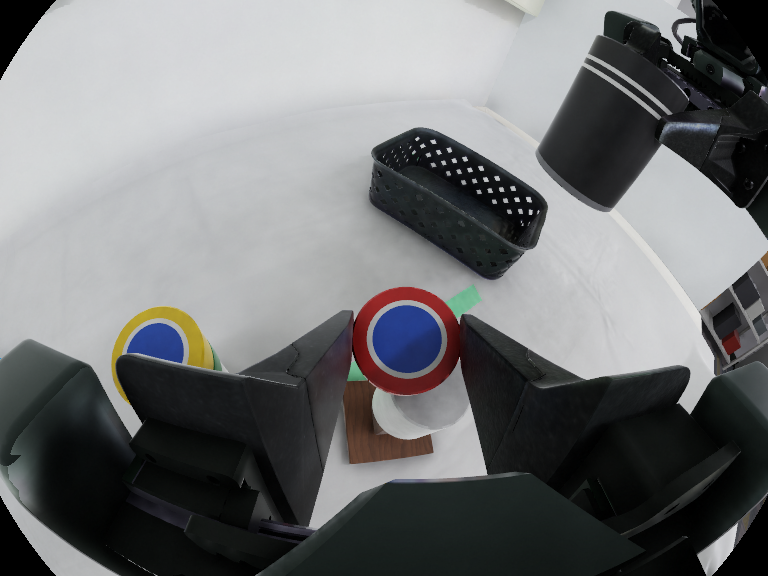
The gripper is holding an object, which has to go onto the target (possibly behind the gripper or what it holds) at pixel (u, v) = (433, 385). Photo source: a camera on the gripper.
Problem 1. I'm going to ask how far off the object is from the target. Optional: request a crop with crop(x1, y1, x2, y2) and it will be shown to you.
crop(260, 220, 550, 510)
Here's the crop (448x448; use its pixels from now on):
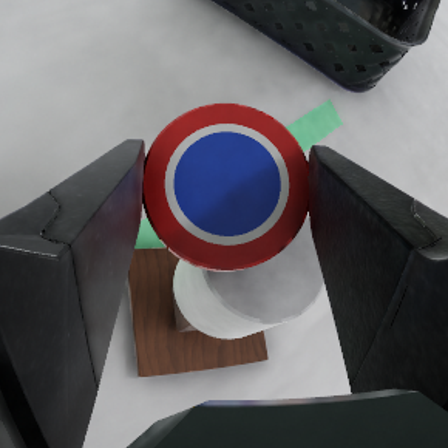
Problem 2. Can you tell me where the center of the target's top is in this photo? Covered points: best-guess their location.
(268,255)
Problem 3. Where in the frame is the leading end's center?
(223,193)
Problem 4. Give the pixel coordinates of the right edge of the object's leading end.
(299,195)
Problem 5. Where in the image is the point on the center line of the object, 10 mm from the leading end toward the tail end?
(226,185)
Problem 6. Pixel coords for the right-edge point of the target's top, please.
(329,256)
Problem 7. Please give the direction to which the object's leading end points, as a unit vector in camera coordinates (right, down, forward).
[-0.01, 0.38, 0.93]
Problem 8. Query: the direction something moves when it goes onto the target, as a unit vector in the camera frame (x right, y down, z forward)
[-0.22, 0.55, 0.80]
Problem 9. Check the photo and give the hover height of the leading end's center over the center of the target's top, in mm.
15.8
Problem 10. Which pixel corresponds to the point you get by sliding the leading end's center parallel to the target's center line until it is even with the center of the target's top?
(208,214)
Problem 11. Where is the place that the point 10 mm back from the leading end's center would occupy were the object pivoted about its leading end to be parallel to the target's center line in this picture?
(234,177)
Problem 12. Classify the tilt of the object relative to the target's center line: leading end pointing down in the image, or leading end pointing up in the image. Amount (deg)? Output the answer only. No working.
12 degrees up
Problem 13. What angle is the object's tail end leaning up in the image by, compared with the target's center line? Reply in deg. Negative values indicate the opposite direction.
-12
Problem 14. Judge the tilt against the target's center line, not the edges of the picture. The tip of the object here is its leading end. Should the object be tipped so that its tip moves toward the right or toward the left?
Its tip should move toward the left.
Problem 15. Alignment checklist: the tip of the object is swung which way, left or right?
right
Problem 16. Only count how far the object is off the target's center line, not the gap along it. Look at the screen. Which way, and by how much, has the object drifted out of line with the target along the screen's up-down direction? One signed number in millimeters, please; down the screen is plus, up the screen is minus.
-11.5 mm
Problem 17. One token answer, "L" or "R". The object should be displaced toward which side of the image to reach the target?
R
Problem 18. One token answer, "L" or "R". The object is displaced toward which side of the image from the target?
L
